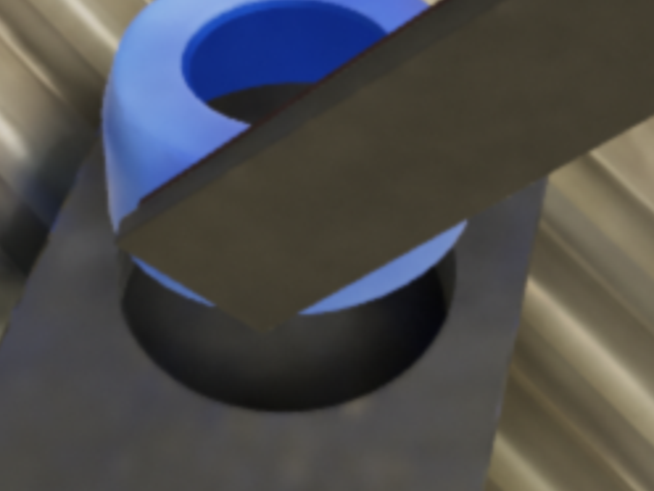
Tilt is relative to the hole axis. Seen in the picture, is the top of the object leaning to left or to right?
left
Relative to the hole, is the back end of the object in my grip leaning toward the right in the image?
No
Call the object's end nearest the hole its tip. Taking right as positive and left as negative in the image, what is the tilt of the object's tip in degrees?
5°
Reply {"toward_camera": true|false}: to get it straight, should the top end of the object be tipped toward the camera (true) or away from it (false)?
{"toward_camera": true}
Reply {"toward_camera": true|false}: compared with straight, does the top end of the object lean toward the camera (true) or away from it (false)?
{"toward_camera": false}
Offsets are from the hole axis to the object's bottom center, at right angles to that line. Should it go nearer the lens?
No
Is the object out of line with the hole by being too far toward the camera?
Yes
